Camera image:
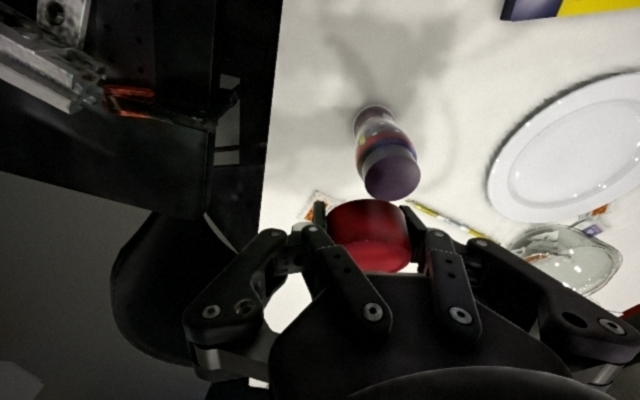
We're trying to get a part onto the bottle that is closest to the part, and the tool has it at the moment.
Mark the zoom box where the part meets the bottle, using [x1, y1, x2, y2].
[220, 110, 440, 330]
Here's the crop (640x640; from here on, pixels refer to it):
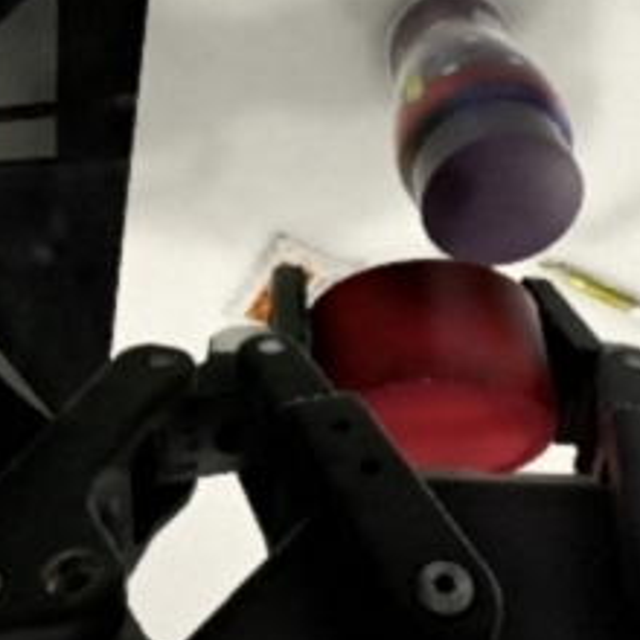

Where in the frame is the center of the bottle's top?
[501, 205]

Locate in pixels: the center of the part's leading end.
[416, 330]

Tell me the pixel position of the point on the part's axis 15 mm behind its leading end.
[421, 388]

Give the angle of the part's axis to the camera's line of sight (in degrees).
56

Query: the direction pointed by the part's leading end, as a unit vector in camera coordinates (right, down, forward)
[0.05, -0.77, 0.64]

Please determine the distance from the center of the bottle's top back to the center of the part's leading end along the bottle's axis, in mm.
40

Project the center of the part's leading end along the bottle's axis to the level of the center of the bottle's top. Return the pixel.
[400, 227]

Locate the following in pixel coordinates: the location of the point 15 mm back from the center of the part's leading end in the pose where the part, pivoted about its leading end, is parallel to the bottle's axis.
[424, 380]

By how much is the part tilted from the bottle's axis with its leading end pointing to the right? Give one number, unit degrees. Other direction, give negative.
+5

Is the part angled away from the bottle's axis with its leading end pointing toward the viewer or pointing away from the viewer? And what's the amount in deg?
11° toward

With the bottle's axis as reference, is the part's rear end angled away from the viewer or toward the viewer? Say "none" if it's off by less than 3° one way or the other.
away
